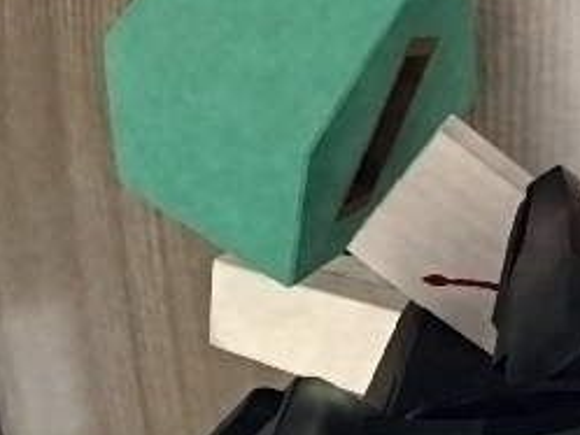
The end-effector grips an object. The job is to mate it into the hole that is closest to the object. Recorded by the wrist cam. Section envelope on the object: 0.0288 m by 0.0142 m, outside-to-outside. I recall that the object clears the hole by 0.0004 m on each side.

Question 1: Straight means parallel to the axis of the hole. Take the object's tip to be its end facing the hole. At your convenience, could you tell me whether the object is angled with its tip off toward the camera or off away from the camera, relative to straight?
Toward

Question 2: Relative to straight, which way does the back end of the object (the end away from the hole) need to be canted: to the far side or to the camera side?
Camera side

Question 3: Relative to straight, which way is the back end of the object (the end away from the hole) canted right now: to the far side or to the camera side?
Far side

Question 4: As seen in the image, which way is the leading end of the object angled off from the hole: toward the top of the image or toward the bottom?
top

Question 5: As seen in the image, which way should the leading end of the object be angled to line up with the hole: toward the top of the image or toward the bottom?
bottom

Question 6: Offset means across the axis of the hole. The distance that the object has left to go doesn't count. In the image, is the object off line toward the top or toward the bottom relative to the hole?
Toward the bottom

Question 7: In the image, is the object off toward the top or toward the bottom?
Bottom
